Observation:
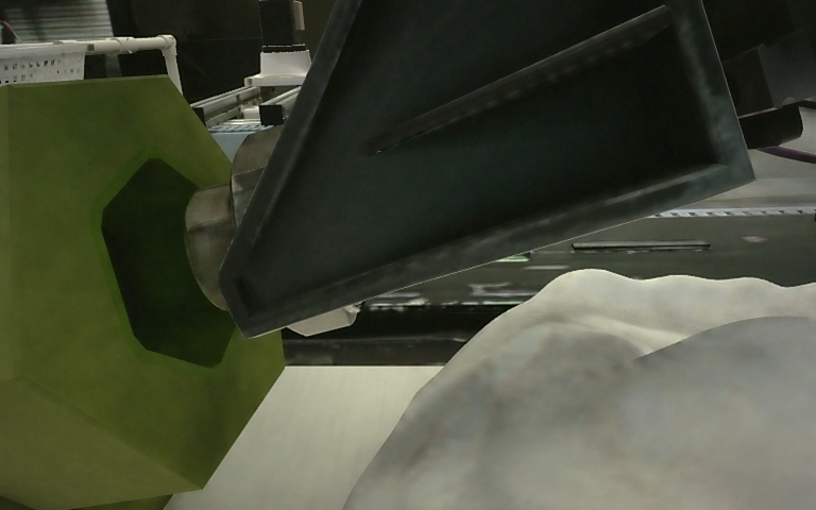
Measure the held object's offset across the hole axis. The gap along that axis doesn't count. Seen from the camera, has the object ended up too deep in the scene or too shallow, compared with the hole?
Too deep
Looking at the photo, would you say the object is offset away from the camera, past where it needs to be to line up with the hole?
Yes
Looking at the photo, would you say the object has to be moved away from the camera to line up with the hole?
No
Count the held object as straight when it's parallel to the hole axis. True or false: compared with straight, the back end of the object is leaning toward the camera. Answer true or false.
false
